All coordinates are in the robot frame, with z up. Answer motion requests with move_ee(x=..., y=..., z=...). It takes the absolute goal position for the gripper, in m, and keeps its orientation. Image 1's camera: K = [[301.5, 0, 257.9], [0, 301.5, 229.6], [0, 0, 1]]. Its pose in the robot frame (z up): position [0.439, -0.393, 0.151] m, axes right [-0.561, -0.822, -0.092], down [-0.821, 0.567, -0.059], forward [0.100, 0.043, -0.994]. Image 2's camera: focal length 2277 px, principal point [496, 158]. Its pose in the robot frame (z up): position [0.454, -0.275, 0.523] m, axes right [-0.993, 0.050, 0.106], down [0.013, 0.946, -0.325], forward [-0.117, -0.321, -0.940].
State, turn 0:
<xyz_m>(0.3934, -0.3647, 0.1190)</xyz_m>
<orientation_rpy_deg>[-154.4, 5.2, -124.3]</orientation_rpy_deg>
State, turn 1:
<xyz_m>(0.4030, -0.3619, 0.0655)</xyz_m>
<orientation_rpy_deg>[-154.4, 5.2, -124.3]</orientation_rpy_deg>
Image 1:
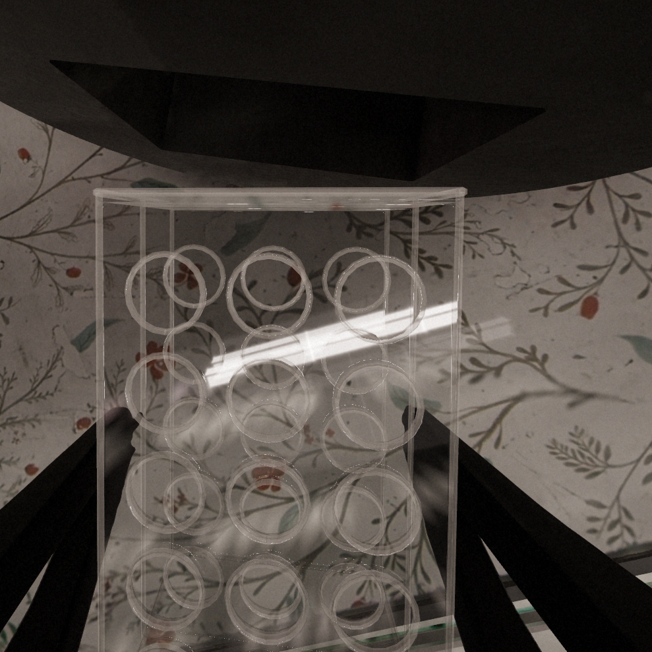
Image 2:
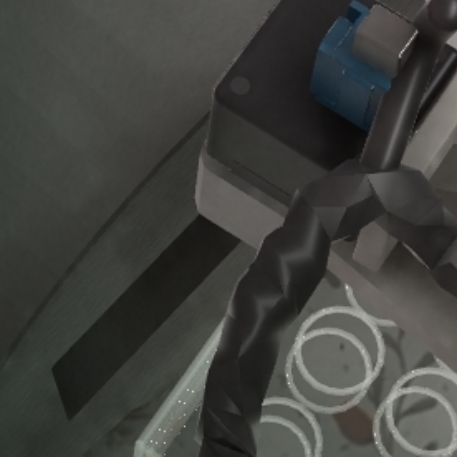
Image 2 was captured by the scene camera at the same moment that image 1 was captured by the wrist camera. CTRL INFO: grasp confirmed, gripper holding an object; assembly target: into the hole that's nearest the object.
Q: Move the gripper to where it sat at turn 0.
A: move_ee(x=0.3934, y=-0.3647, z=0.1190)

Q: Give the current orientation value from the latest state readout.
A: [-154.4, 5.2, -124.3]
